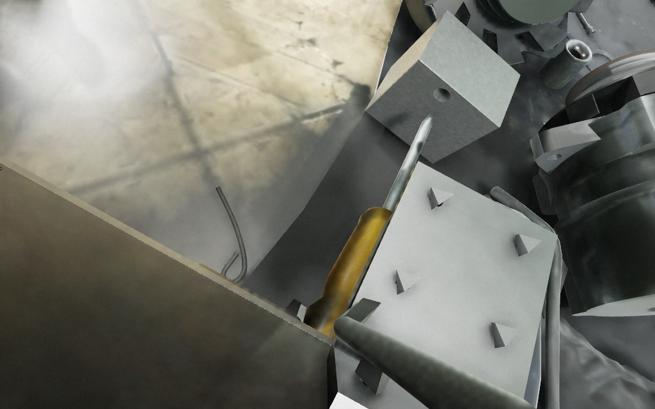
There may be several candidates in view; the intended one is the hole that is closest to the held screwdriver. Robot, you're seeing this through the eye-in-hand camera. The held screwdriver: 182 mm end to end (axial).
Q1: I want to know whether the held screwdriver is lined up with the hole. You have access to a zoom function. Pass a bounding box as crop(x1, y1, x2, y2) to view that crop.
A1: crop(390, 60, 490, 160)
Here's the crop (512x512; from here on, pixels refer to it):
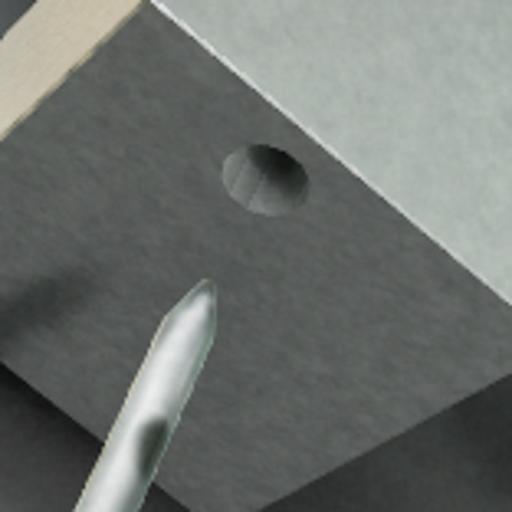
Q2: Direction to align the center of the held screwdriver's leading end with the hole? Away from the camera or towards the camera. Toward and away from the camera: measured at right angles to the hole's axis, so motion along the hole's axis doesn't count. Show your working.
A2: Leading end at x=208, y=286, hole at x=265, y=180
Gap along the axis ≈ 21.3 mm
Pushed straight in, it lands at x=267, y=167
Its miss has a component of 13.6 px towards the camera
Scale that way ≈ 6.08 px/mm
Offset = 13.6 / 6.08 = 2.2 mm
Final answer: Away
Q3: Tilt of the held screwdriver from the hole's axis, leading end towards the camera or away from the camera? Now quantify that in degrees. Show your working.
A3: If it were straight, the held screwdriver would be seen about 48° from end-on
It's seen about 39° from end-on
Its tail end leans 48 - 39 = 9° towards the camera, so its leading end points away from the camera
Final answer: 9° away
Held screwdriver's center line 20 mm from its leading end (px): x=161, y=390
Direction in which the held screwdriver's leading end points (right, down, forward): [0.41, -0.72, 0.56]
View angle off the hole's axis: 45°
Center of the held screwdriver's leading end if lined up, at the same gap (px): x=206, y=299
